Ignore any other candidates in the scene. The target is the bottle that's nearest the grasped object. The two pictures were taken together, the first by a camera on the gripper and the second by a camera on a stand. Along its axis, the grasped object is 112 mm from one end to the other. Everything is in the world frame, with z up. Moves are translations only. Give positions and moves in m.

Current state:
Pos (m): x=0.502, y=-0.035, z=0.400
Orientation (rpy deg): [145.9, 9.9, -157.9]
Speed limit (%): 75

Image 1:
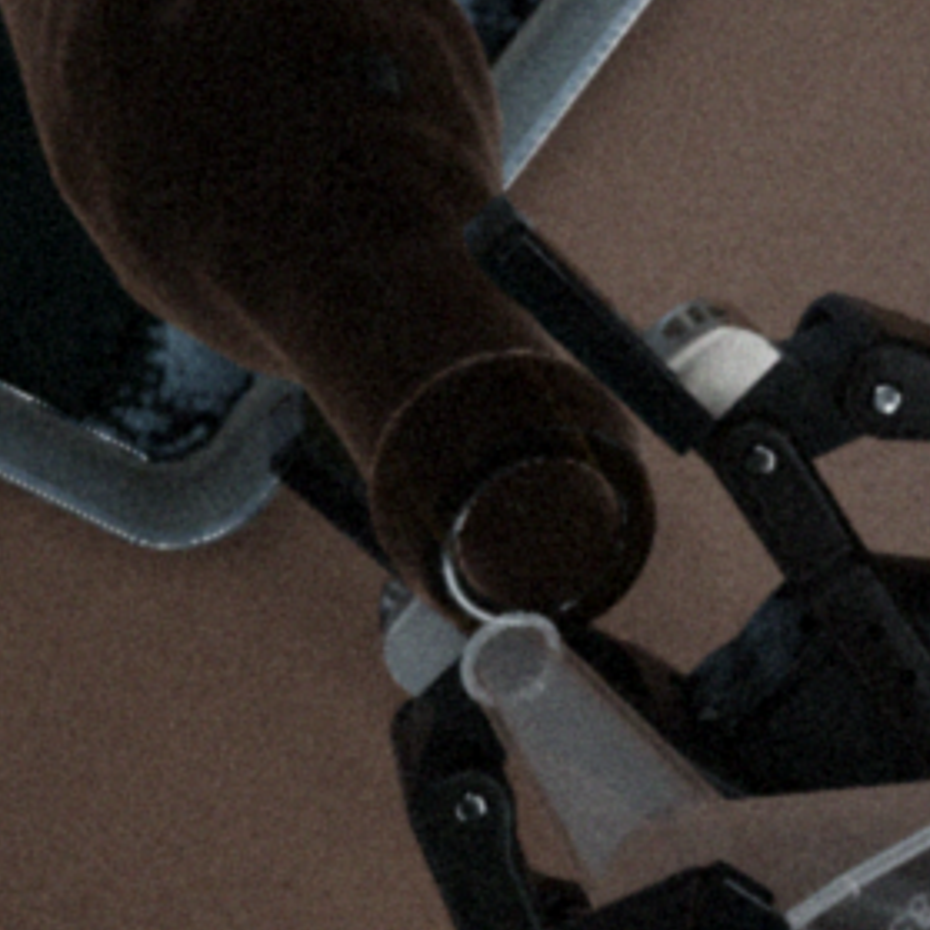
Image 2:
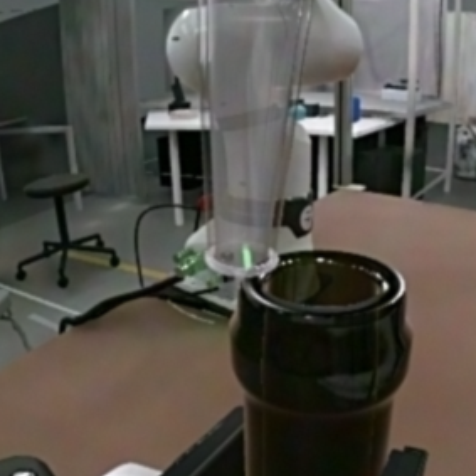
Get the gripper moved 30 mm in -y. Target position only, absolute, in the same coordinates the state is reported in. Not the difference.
x=0.502, y=-0.065, z=0.400

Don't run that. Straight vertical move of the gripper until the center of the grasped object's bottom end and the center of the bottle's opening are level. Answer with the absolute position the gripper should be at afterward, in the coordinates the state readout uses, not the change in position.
x=0.502, y=-0.035, z=0.396
